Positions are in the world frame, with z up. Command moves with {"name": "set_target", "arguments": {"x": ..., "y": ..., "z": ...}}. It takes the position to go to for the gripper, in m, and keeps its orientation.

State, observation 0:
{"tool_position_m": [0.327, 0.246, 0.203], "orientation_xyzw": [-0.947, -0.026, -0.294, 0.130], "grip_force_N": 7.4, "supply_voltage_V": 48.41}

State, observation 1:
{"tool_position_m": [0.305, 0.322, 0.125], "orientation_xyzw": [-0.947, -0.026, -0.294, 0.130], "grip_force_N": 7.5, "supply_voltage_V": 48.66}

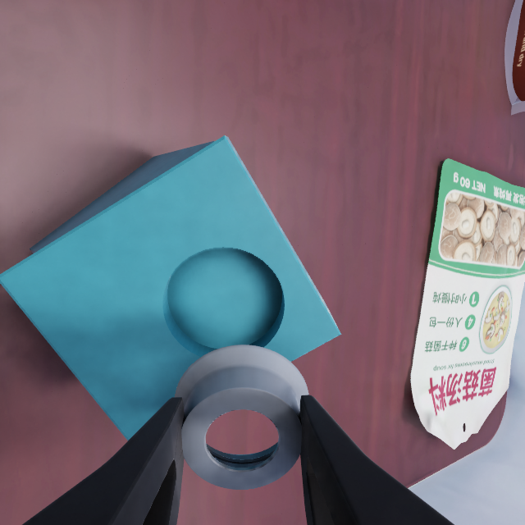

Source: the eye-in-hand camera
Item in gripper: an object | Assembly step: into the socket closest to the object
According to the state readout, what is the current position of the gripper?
[0.305, 0.322, 0.125]
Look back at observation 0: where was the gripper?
[0.327, 0.246, 0.203]
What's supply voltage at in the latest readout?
48.66 V
